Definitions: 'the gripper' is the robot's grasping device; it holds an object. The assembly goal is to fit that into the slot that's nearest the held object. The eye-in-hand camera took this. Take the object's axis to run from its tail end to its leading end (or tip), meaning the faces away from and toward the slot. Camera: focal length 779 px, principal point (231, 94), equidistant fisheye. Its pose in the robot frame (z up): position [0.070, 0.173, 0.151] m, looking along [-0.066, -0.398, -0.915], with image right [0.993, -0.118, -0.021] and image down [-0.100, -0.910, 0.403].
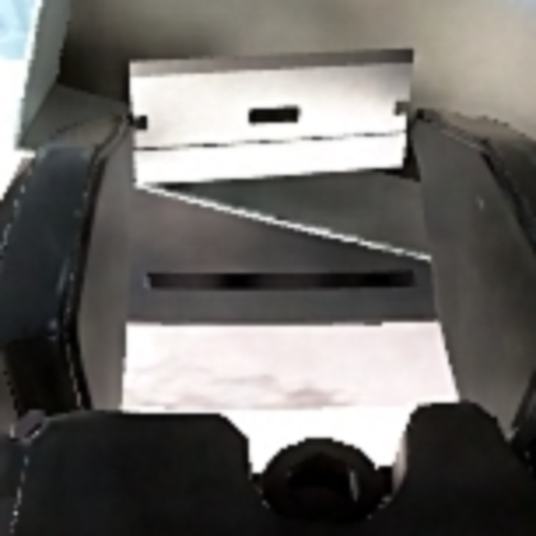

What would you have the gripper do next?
Swing the object's tail end 5 degrees away from the camera, pivoting on its leading end. Roll it 7 degrees clockwise, as seen from its tail end. Shift the object 2.2 mm right and 1.8 mm toward the camera. Then push it straight in.
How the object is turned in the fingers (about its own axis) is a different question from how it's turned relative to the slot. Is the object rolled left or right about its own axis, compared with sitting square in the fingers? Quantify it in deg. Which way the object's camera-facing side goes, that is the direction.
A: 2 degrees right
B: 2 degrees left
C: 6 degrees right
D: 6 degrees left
C
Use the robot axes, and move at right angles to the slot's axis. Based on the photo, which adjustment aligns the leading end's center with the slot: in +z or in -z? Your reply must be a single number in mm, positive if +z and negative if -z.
1.9
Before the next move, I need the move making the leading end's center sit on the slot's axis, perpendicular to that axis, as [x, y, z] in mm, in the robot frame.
[2.1, -0.3, 1.9]
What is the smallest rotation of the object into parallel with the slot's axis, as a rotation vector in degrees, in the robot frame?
[-5, 1, 0]
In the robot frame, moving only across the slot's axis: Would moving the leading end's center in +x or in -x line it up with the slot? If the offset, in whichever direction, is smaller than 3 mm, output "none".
none
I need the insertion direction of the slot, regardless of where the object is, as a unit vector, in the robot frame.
[-0.12, -0.99, 0.00]
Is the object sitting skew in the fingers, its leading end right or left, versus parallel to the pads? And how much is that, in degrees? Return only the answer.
Right, 1 degree
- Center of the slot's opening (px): (282, 281)
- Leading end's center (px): (272, 175)
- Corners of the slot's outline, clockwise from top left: (147, 272), (413, 270), (418, 286), (144, 288)
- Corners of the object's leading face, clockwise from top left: (136, 181), (399, 163), (401, 167), (136, 186)
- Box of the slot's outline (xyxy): [144, 270, 418, 288]
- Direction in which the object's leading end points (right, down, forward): [0.00, 0.87, 0.49]
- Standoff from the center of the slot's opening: 17.8 mm
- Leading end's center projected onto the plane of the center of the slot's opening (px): (268, 273)
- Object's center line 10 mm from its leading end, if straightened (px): (273, 112)
